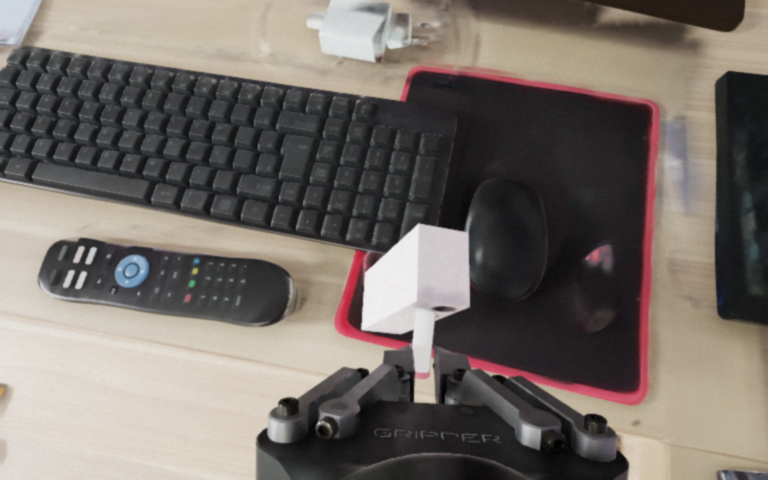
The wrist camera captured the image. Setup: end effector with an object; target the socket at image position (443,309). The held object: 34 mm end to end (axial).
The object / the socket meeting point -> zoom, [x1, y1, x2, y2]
[380, 270, 480, 370]
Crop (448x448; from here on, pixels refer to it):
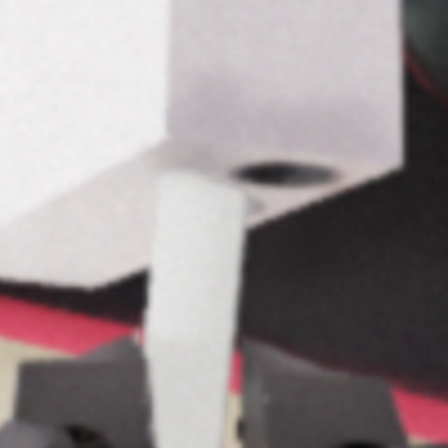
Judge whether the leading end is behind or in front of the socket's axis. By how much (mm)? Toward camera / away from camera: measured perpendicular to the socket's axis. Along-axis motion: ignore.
Can't tell exactly from this view: somewhere between 9.0 mm in front and 1.0 mm behind. A closer look or another angle would help.
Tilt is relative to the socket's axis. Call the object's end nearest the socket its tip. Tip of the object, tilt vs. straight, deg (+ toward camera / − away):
15°
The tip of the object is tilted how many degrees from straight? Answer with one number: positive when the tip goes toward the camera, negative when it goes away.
+15°
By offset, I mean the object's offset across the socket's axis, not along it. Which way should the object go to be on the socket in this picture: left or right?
right
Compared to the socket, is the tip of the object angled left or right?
Right.
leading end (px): [205, 175]
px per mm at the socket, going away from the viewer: 1.9
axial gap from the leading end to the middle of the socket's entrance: 1.9 mm
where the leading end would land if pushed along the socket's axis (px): [205, 159]
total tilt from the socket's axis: 16°
